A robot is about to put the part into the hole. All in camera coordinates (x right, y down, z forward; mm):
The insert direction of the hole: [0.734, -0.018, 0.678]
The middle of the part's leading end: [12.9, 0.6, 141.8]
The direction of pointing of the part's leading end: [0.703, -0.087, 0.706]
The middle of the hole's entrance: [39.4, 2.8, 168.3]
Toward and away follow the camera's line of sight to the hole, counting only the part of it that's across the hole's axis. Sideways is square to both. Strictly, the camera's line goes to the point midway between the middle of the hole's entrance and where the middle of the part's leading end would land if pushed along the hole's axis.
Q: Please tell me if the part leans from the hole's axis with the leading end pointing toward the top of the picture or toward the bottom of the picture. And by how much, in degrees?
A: Up, 4°

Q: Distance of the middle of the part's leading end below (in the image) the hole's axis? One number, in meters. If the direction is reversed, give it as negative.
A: -0.003

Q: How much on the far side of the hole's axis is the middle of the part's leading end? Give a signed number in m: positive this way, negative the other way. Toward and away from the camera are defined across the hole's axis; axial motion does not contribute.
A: -0.002

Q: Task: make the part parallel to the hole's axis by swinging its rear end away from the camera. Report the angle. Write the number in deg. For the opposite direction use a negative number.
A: 2
